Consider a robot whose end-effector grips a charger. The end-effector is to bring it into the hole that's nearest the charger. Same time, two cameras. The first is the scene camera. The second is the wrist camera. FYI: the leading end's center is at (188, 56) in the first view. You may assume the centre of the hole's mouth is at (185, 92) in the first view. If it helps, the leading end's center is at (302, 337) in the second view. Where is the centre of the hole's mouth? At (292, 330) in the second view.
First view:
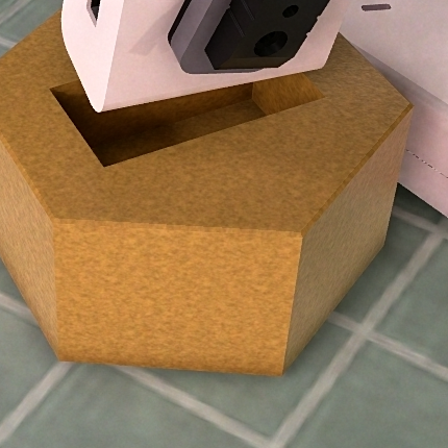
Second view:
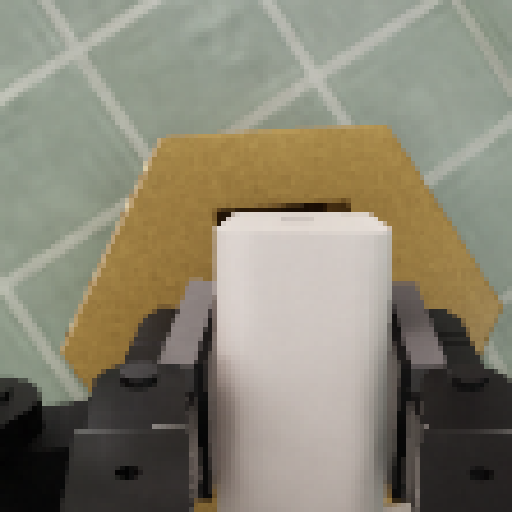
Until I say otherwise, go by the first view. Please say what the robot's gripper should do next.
Tilt the charger's tail end 8 degrees to the left and 9 degrees further from the camera, pivoting on its leading end. Turn it 4 degrees anticlockwise, as seen from its tail end. Then guide it straight in.
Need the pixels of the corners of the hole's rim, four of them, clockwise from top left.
(48, 88), (258, 26), (325, 97), (103, 167)
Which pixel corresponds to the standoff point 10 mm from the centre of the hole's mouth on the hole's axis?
(187, 55)
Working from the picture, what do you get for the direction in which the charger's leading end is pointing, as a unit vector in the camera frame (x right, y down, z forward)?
[-0.09, 0.56, 0.82]
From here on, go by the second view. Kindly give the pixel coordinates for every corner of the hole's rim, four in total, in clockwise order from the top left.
(214, 209), (349, 199), (366, 442), (235, 459)
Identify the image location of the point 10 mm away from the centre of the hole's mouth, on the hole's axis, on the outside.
(302, 336)
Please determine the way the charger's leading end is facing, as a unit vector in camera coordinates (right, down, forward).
[-0.02, -0.09, 1.00]
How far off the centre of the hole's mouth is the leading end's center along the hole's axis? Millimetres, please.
9.6 mm
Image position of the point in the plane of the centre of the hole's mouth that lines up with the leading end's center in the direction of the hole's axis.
(292, 331)
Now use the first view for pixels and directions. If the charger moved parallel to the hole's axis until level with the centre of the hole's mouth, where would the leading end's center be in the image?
(186, 92)
